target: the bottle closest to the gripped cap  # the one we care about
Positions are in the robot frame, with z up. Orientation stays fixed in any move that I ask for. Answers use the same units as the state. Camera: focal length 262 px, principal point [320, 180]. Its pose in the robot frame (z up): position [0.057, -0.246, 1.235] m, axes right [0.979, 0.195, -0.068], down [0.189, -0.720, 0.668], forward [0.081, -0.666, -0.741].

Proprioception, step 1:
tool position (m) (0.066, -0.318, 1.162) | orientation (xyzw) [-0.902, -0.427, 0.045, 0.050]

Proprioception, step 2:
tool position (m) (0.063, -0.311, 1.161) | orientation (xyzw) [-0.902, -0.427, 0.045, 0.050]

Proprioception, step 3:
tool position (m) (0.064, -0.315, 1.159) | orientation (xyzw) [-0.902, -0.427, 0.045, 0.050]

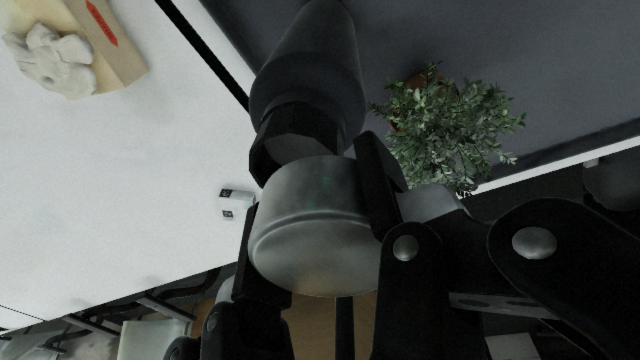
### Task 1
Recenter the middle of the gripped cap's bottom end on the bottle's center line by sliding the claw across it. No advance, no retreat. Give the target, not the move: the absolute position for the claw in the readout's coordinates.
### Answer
(0.049, -0.321, 1.159)
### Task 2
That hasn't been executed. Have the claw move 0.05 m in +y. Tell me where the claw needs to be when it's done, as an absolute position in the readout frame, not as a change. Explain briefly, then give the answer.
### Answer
Now at (0.064, -0.315, 1.159)
Move by (0.000, 0.050, 0.000)
x: 0.064 + 0.000 = 0.064
y: -0.315 + 0.050 = -0.265
z: 1.159 + 0.000 = 1.159
Answer: (0.064, -0.265, 1.159)
